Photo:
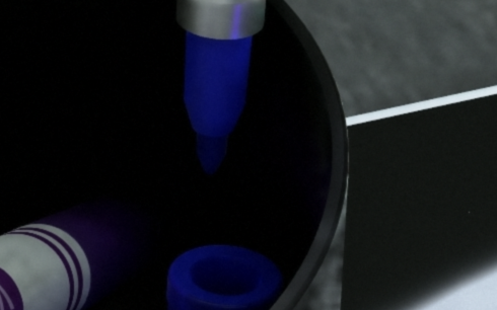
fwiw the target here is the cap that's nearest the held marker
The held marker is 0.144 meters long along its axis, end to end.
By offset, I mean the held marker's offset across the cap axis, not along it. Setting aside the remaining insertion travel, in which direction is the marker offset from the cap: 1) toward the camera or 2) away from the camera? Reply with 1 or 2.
2
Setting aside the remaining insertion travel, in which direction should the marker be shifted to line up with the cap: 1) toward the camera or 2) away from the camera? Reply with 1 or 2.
1
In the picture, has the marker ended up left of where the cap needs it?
Yes
